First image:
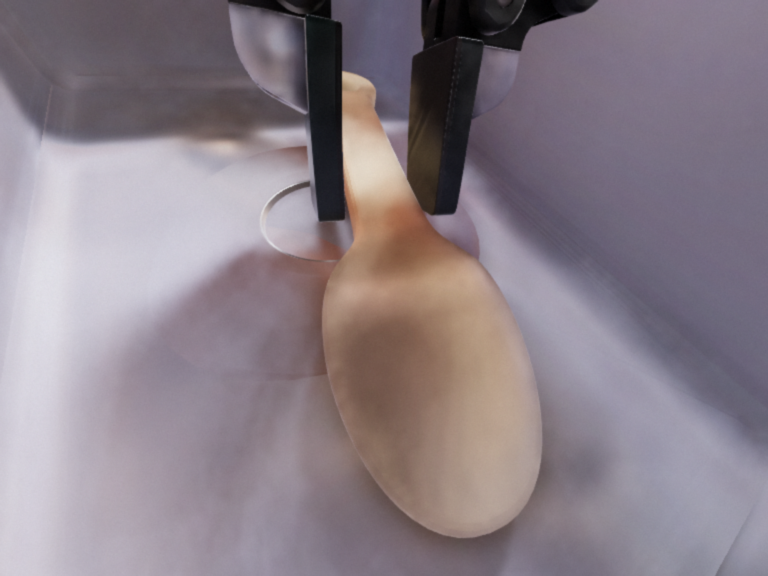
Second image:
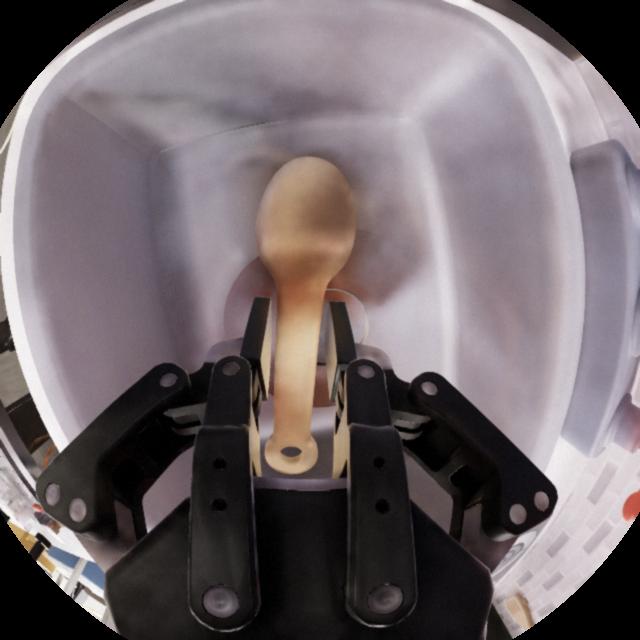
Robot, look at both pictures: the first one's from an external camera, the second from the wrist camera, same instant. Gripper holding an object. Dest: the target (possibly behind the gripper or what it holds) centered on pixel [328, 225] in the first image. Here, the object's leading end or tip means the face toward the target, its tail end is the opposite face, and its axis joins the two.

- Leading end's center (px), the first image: (381, 203)
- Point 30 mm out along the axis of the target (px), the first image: (327, 115)
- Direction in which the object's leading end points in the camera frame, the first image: [-0.15, 0.56, 0.81]
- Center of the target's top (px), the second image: (331, 317)
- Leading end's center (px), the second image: (292, 330)
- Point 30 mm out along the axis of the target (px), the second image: (343, 333)
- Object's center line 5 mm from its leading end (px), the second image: (292, 332)
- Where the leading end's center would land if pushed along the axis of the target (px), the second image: (292, 328)
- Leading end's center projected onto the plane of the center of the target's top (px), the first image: (380, 208)
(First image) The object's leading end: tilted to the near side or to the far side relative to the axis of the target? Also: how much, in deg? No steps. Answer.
0°
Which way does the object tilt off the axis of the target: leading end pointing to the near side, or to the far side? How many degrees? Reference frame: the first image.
0°
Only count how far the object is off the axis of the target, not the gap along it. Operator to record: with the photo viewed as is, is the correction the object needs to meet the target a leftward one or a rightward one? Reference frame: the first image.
Leftward
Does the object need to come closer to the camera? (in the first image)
Yes.
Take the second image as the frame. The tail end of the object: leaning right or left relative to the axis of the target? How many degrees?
0°
